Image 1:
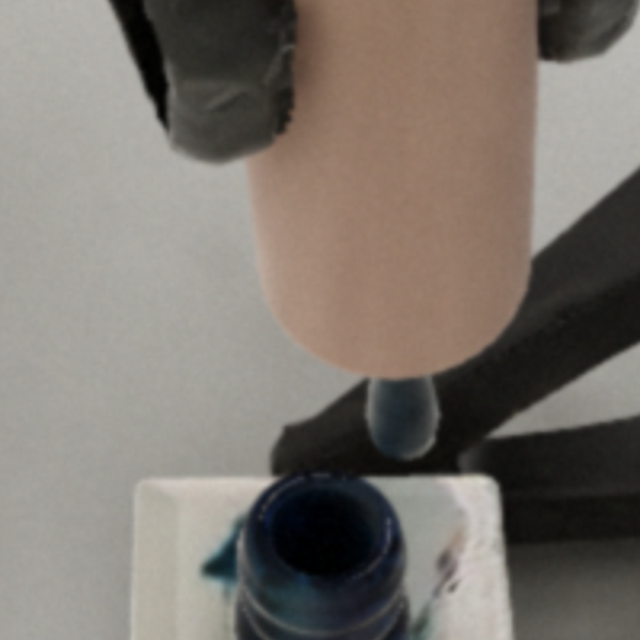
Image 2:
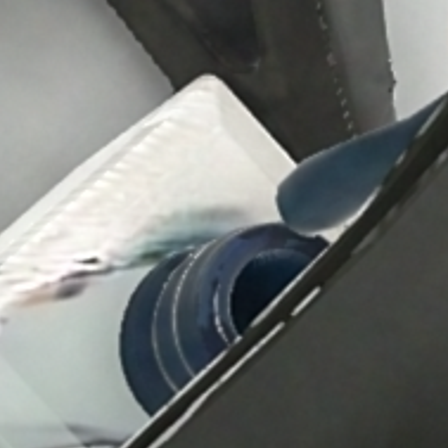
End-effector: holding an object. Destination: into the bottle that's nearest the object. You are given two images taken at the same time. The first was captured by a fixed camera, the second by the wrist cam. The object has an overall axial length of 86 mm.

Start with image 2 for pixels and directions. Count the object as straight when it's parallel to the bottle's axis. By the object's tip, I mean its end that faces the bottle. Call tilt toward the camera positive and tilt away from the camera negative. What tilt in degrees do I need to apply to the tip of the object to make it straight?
-13.0°

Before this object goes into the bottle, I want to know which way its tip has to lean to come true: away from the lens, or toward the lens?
Away from the lens

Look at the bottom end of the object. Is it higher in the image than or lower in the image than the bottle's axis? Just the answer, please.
higher

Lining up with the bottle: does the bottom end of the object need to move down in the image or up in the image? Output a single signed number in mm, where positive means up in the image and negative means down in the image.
-5

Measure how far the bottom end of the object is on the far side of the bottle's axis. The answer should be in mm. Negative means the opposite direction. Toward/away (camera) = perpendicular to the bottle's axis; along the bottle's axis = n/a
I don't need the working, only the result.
-2

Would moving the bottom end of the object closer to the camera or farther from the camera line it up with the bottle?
farther
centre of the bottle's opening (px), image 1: [322, 527]
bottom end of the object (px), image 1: [404, 436]
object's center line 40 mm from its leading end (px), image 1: [388, 114]
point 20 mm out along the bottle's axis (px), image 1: [324, 350]
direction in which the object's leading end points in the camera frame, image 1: [-0.14, 0.44, 0.89]
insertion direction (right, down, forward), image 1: [-0.18, 0.63, 0.76]
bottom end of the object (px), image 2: [294, 208]
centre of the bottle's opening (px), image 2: [287, 302]
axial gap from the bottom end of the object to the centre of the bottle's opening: 10 mm
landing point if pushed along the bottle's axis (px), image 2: [229, 246]
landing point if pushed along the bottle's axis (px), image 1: [398, 521]

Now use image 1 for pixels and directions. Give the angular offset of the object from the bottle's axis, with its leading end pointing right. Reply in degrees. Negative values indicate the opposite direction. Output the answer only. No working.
3.3

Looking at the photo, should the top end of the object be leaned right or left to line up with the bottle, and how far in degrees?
Right, 3.3°
